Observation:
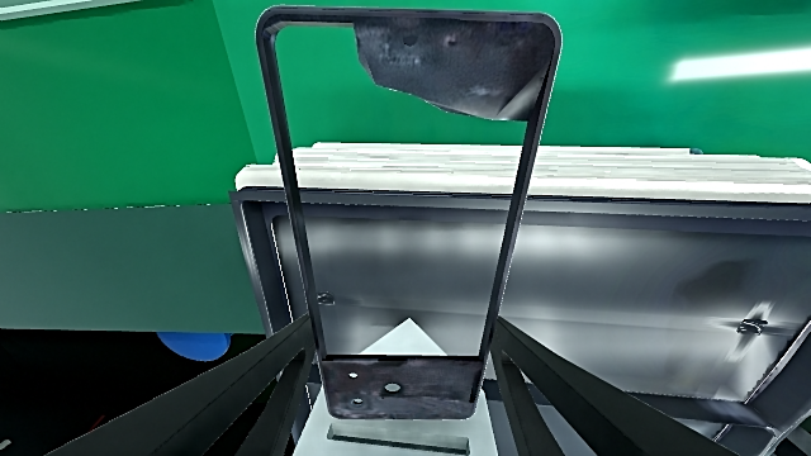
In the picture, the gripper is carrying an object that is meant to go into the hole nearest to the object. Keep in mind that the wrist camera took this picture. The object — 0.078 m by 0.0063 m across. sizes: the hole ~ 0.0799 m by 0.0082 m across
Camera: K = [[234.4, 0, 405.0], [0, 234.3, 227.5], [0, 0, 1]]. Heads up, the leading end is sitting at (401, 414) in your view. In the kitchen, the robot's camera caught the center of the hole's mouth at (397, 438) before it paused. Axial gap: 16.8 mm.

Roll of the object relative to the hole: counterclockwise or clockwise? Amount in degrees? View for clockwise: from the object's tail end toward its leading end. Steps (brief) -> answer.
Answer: Across its leading end, its midline runs from (336, 414) to (466, 414)
Matched to the hole, that would run from (338, 407) to (467, 422)
So it's rolled about 5° counterclockwise
Answer: 5° counterclockwise

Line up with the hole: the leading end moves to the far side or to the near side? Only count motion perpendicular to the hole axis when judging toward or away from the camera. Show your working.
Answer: Leading end at (401, 414), hole at (397, 438)
Gap along the axis ≈ 16.8 mm
Pushed straight in, it lands at (401, 433)
Its miss has a component of 4.8 px to the far side
Scale that way ≈ 2.09 px/mm
Offset = 4.8 / 2.09 = 2.3 mm
Answer: Near side

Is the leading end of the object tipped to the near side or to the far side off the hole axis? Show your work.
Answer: If it were straight, the object would be seen about 30° from end-on
It's seen about 27° from end-on
Its tail end leans 30 - 27 = 3° to the near side, so its leading end points to the far side
Answer: Far side

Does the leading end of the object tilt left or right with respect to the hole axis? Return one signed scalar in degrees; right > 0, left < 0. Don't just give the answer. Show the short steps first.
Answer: Leading end at (401, 414)
50 mm back along its center line: (403, 350)
If it were straight, that would be at (401, 345)
The difference has a component of 1.3 px right
At about 2.15 px/mm, that's 1.3 / 2.15 = 0.6 mm
Its tail end leans asin(0.6 / 50) = 1° that way, so its leading end points left
Answer: -1
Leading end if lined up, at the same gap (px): (396, 419)
